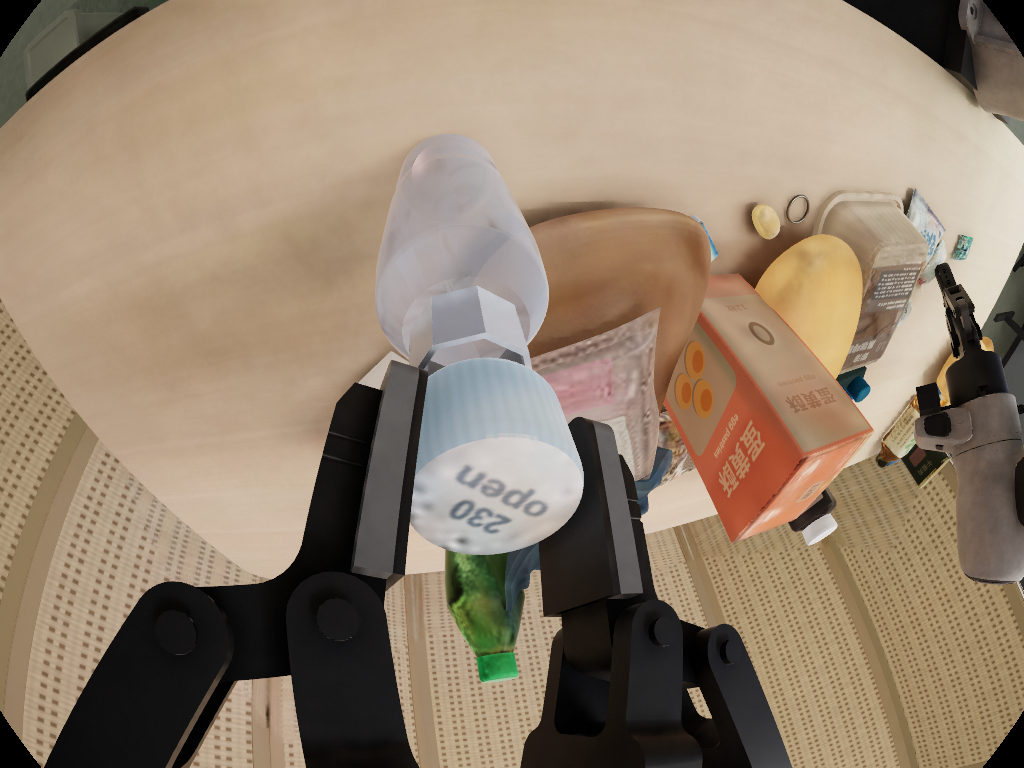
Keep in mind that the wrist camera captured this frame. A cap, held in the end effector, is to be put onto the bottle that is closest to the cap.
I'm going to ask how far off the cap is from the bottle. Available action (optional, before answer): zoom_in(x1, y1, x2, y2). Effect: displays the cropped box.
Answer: zoom_in(270, 240, 620, 590)
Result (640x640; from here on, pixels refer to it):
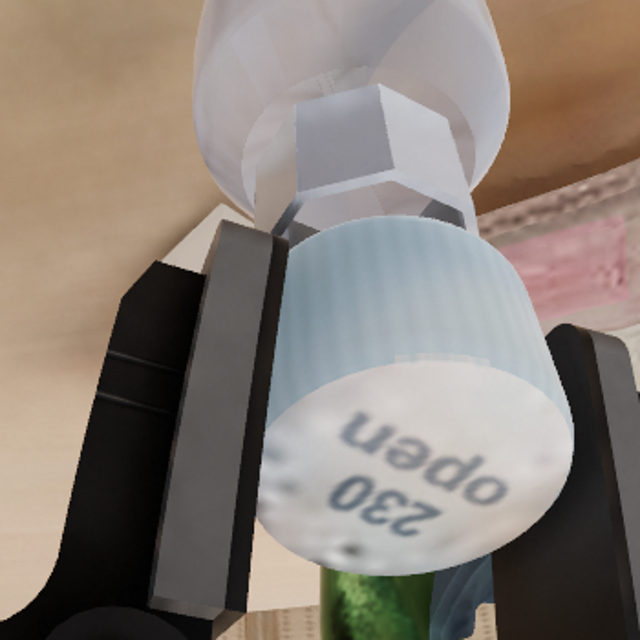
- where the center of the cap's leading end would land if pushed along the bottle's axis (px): (378, 284)
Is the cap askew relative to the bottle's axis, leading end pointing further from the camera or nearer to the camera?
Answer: further
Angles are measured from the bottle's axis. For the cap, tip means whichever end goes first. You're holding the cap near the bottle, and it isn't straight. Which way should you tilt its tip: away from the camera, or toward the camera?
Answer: toward
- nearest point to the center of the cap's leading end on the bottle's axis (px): (380, 318)
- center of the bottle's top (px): (372, 264)
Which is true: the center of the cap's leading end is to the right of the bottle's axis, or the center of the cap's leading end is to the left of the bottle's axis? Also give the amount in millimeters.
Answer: 0 mm
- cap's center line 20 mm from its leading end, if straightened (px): (410, 488)
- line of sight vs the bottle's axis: 44°
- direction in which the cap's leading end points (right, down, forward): [-0.16, -0.55, 0.82]
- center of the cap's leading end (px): (386, 338)
